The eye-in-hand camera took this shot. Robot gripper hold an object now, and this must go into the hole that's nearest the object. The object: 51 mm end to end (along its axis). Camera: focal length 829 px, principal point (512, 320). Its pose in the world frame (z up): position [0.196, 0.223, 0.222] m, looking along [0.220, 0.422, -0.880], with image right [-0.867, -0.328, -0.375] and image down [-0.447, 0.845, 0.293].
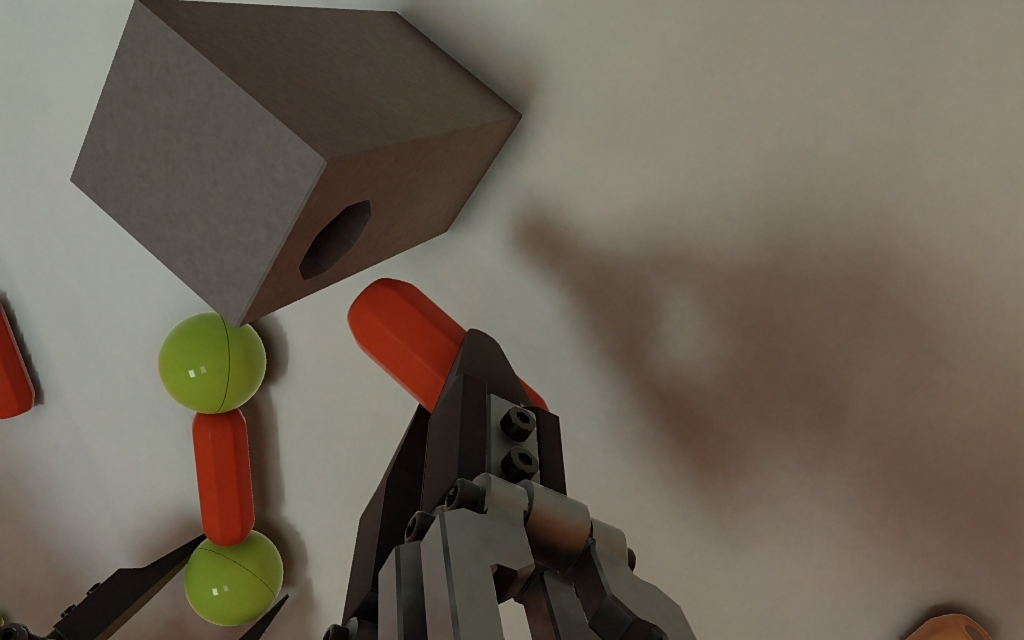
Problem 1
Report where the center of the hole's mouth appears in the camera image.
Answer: (336, 240)
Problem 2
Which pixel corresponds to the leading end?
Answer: (366, 298)
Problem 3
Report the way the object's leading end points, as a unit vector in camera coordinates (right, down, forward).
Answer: [-0.75, -0.64, 0.17]
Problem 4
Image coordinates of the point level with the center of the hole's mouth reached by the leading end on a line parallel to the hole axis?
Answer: (328, 265)
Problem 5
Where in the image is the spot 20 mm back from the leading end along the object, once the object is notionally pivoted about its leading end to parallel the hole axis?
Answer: (433, 356)
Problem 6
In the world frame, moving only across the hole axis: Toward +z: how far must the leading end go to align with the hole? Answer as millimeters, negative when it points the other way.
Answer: 3.3
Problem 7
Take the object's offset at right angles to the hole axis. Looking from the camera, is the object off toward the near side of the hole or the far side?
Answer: Far side
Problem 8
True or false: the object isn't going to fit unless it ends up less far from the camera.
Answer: True
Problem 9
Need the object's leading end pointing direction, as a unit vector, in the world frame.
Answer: [0.97, -0.23, -0.06]
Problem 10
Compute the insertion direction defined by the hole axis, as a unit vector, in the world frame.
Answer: [0.97, -0.25, 0.00]
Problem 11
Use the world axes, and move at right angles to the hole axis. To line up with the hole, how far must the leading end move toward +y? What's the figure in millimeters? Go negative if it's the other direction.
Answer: -8.2
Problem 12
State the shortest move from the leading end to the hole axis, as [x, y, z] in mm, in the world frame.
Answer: [-2.1, -8.2, 3.3]
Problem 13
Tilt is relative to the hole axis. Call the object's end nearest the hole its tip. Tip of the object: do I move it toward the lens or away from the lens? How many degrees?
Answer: Toward the lens, 3.7°
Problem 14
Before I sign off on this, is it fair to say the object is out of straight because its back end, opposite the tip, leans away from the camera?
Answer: No
